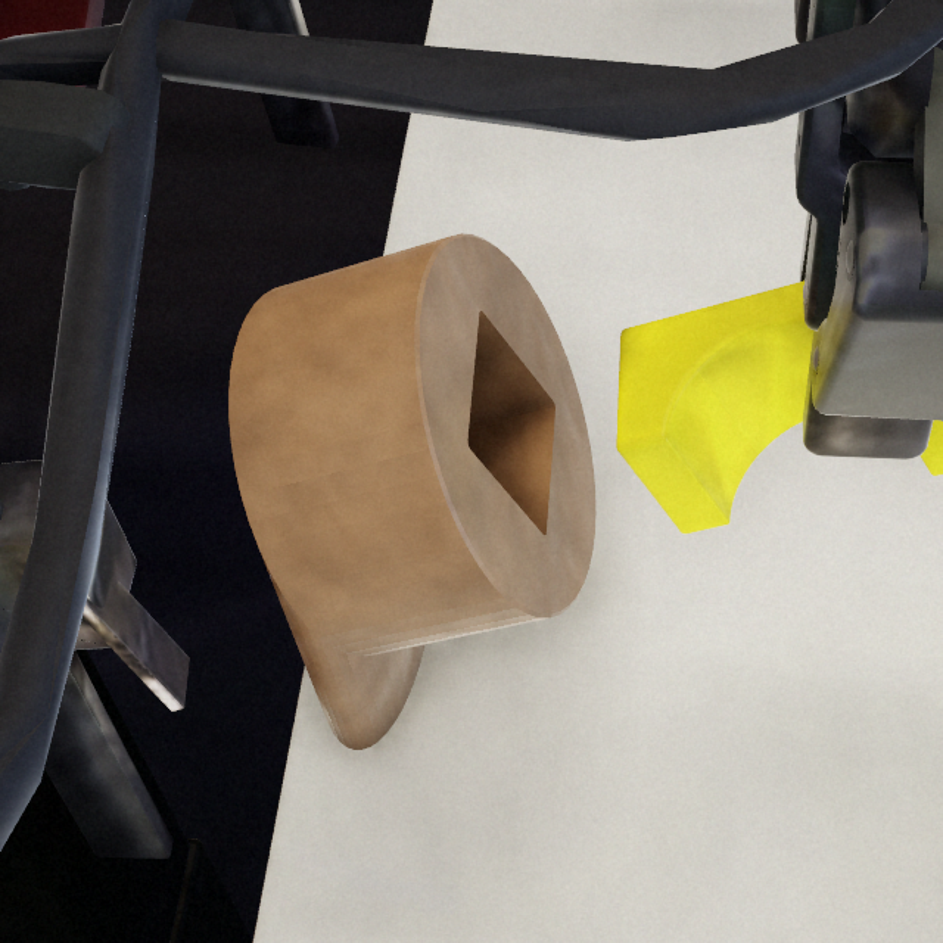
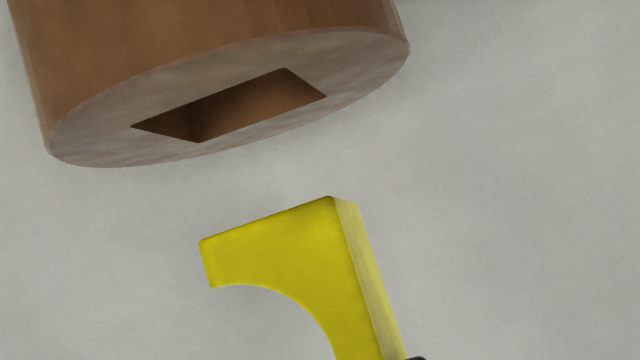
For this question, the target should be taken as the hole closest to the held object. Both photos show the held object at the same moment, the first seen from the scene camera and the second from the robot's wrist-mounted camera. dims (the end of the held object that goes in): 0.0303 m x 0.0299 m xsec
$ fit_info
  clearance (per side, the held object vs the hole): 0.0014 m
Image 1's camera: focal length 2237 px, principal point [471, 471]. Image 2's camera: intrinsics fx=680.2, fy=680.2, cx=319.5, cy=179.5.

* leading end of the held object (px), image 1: [649, 433]
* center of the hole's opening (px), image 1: [513, 423]
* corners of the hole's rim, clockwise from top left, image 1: [479, 307], [555, 404], [547, 539], [467, 445]
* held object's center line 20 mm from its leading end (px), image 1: [746, 407]
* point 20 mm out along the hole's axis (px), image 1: [608, 399]
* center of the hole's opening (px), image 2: [236, 110]
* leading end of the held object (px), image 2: [282, 218]
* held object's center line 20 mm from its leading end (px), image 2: [309, 306]
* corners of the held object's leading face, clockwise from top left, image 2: [194, 239], [330, 193], [356, 200], [243, 238]
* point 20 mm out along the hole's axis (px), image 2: [263, 202]
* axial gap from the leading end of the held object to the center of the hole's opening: 23.3 mm
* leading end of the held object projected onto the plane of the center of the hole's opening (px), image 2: [252, 119]
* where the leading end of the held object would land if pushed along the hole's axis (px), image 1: [540, 459]

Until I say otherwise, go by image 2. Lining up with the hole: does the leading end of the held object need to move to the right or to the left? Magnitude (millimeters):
left, 2.8 mm

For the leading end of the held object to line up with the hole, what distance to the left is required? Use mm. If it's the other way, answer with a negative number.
2.8

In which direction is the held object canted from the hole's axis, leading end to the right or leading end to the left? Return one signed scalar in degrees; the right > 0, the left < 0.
-0.3

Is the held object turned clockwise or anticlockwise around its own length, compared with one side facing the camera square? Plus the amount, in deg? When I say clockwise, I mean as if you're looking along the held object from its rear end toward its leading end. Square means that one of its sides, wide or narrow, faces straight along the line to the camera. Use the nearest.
anticlockwise, 15.0°

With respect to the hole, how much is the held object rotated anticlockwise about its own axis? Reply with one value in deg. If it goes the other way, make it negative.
-1.4

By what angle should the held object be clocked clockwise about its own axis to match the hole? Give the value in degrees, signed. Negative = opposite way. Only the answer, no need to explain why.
-1.4

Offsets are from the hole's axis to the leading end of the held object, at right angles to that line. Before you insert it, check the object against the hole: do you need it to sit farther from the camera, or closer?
Closer

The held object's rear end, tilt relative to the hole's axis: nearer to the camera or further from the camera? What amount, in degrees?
nearer, 1.1°
